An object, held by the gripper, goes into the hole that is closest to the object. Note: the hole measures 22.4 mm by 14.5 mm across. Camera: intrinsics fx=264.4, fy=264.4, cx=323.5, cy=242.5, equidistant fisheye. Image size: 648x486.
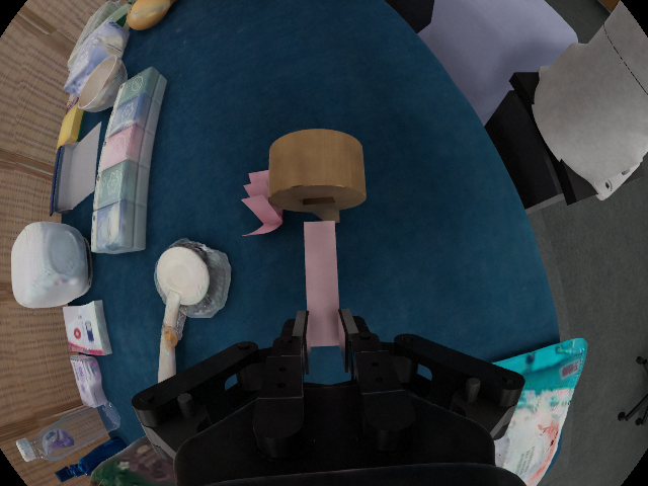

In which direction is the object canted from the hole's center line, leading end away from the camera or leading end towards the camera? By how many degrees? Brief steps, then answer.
If it were straight, the object would be seen about 79° from end-on
It's seen about 75° from end-on
Its rear end leans 79 - 75 = 4° towards the camera, so its leading end points away from the camera
Answer: 4° away
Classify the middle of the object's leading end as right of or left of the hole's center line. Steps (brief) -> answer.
Leading end at (319, 223), hole at (317, 201)
Gap along the axis ≈ 15.4 mm
Pushed straight in, it lands at (318, 200)
Its miss has a component of 1.6 px right
Scale that way ≈ 1.55 px/mm
Offset = 1.6 / 1.55 = 1.0 mm
Answer: right
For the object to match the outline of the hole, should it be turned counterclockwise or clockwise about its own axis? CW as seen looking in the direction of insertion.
counterclockwise
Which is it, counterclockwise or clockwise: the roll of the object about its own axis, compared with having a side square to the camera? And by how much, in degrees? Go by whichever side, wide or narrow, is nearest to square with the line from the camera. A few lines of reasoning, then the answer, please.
Across its leading end, its midline runs from (304, 224) to (334, 223)
Square to the camera, that would run from (304, 224) to (334, 223)
So it's rolled about 0°
Answer: 0°
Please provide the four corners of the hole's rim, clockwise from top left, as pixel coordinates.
(297, 199), (332, 196), (335, 202), (303, 205)
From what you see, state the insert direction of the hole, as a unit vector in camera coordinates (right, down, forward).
[-0.03, -0.99, 0.12]
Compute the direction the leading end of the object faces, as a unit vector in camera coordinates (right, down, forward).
[-0.05, -0.98, 0.19]
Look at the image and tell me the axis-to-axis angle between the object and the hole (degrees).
4
